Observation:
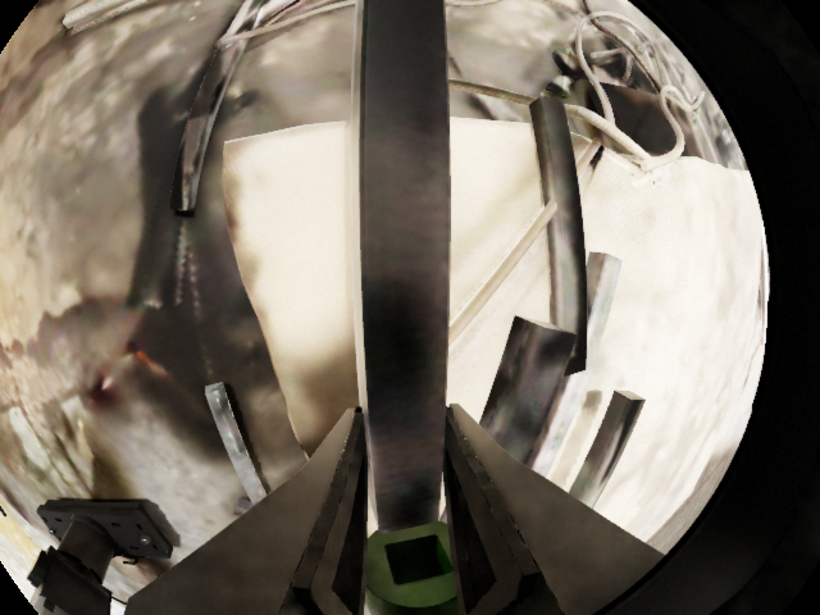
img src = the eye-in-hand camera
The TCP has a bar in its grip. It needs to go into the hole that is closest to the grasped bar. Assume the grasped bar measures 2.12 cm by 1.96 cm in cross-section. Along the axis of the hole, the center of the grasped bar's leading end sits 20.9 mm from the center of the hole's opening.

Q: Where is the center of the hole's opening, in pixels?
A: [417, 558]
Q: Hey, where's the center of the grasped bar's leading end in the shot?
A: [402, 508]
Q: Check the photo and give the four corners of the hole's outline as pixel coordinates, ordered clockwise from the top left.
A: [383, 544], [436, 533], [454, 571], [395, 585]
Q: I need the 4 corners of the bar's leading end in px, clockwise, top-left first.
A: [368, 495], [422, 485], [440, 520], [379, 534]
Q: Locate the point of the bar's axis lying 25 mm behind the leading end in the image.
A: [401, 457]
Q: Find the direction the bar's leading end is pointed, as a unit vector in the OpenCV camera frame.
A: [0.01, 0.97, 0.24]
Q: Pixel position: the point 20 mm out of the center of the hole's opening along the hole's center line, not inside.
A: [417, 528]
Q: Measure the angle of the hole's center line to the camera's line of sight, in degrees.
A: 34
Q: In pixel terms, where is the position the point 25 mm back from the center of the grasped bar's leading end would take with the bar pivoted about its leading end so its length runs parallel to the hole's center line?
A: [400, 456]
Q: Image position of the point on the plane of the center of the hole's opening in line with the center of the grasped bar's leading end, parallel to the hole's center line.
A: [404, 541]
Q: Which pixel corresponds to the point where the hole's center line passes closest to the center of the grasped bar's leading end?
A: [417, 526]
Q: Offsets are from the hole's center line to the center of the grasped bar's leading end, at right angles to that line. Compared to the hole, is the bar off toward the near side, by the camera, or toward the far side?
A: Toward the far side, 9.1 mm.
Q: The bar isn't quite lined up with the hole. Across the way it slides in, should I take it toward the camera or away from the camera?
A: toward
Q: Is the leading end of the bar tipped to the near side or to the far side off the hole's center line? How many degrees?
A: 1° to the far side
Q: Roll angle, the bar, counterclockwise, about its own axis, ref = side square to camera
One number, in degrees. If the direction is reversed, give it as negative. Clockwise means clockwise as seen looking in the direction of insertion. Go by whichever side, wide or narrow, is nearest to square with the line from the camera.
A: 14
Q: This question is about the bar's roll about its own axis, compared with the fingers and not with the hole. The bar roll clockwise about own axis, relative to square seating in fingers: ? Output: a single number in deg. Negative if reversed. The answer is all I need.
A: -14
